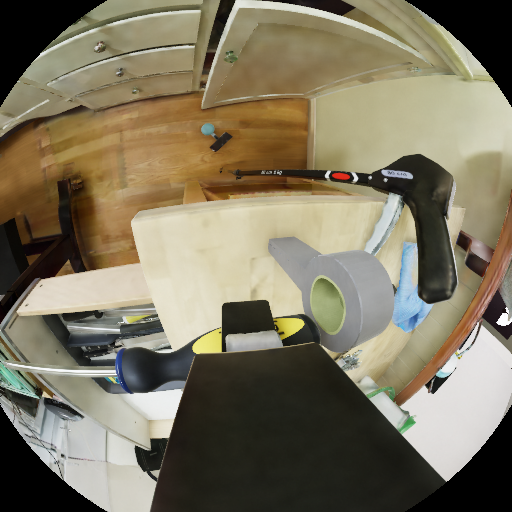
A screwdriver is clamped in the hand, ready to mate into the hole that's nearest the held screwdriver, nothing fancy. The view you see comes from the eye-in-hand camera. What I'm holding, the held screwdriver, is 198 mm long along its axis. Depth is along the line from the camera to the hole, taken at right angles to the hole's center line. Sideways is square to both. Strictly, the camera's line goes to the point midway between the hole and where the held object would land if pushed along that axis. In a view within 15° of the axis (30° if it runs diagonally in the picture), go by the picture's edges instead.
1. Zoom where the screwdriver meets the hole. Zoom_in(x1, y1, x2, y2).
zoom_in(70, 220, 350, 500)
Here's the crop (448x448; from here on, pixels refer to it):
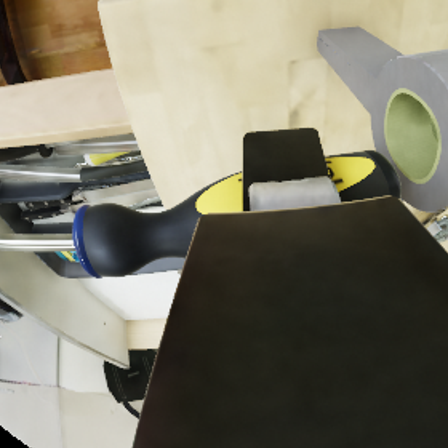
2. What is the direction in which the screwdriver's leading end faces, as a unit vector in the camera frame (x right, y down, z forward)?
[0.94, -0.13, 0.30]
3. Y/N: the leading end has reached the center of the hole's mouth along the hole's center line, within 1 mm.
no
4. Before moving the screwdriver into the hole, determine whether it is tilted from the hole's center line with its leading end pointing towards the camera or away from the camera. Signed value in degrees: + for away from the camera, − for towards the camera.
0
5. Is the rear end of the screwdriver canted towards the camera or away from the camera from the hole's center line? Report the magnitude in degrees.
0°
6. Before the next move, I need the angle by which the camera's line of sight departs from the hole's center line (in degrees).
56°
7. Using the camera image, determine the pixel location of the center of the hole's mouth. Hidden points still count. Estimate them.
(409, 136)
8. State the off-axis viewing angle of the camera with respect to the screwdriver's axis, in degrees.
62°
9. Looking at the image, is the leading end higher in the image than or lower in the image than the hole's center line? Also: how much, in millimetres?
lower, 12.2 mm
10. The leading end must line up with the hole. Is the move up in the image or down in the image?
up
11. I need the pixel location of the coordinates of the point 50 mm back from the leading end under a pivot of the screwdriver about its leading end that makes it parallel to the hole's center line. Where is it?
(235, 220)
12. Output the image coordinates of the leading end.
(388, 181)
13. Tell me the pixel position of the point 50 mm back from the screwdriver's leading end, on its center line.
(236, 222)
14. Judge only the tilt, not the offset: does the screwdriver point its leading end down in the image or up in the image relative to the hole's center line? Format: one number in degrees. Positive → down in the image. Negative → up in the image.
-1
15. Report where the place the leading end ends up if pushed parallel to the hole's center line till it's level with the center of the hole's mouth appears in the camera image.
(410, 173)
